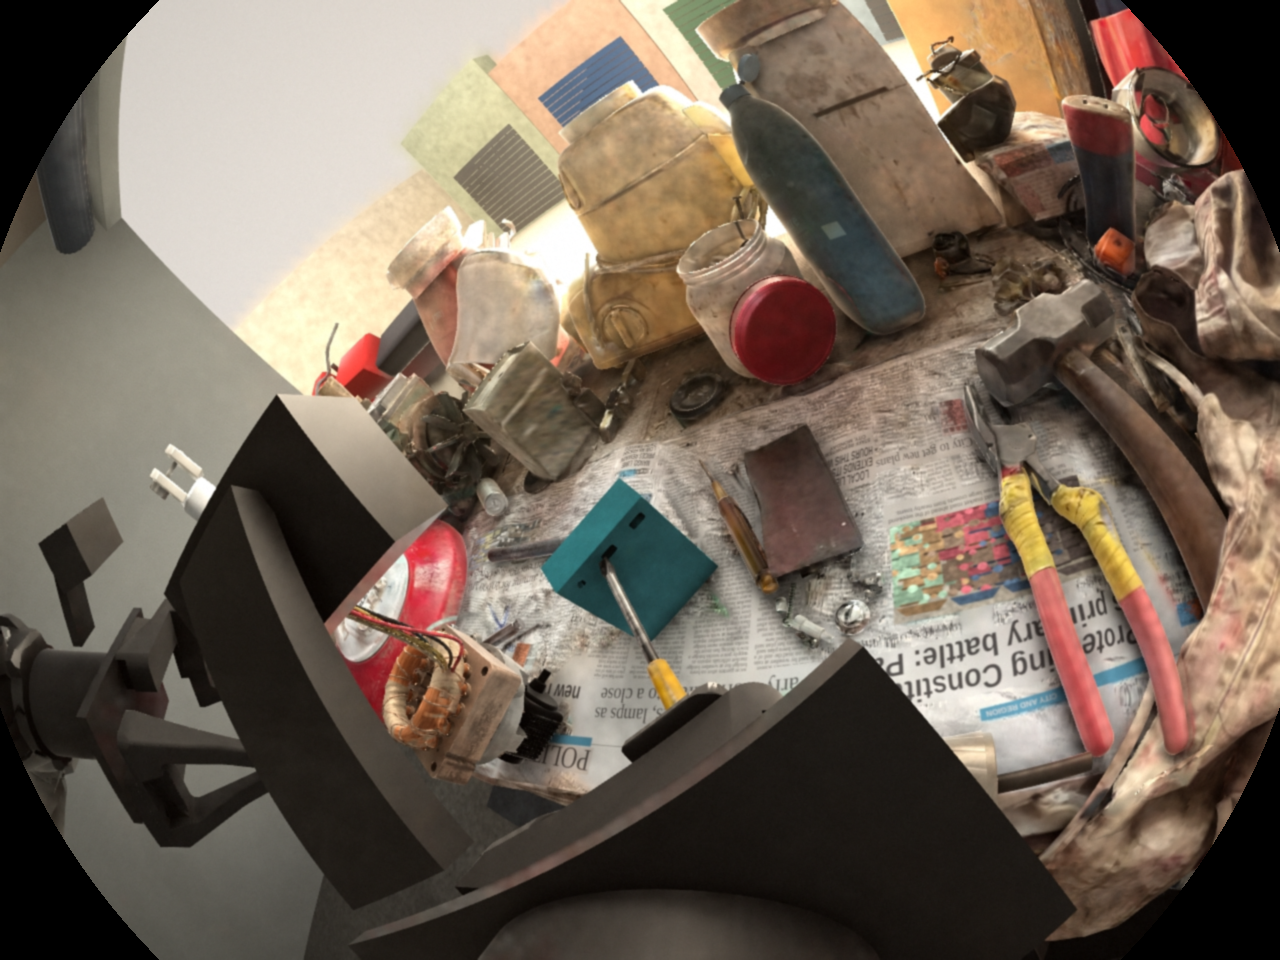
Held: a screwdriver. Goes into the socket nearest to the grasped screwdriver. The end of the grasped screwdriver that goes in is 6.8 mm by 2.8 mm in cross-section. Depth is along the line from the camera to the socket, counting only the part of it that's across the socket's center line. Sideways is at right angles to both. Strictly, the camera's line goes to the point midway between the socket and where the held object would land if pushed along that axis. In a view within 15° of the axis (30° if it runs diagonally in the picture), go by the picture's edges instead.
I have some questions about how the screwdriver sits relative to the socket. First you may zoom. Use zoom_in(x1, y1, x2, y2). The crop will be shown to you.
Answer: zoom_in(560, 510, 660, 610)
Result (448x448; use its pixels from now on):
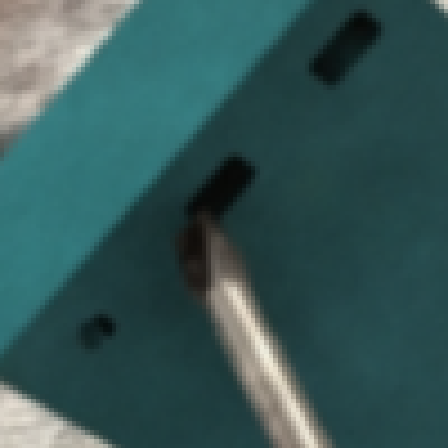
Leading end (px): [190, 224]
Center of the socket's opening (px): [220, 192]
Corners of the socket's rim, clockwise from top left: [232, 151], [260, 172], [207, 232], [179, 212]
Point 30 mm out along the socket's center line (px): [346, 333]
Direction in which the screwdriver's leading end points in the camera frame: [-0.37, -0.43, 0.82]
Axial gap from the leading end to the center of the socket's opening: 2 mm
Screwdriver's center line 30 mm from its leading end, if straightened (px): [315, 370]
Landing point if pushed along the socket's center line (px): [183, 216]
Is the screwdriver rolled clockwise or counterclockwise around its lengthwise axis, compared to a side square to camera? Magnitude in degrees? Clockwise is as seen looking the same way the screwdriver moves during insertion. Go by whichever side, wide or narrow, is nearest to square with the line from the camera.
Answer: Counterclockwise, 23°
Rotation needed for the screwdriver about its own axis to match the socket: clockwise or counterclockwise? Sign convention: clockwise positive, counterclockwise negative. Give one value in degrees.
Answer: +4
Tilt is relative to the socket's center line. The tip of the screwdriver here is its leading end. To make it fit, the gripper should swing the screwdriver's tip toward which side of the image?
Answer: Left
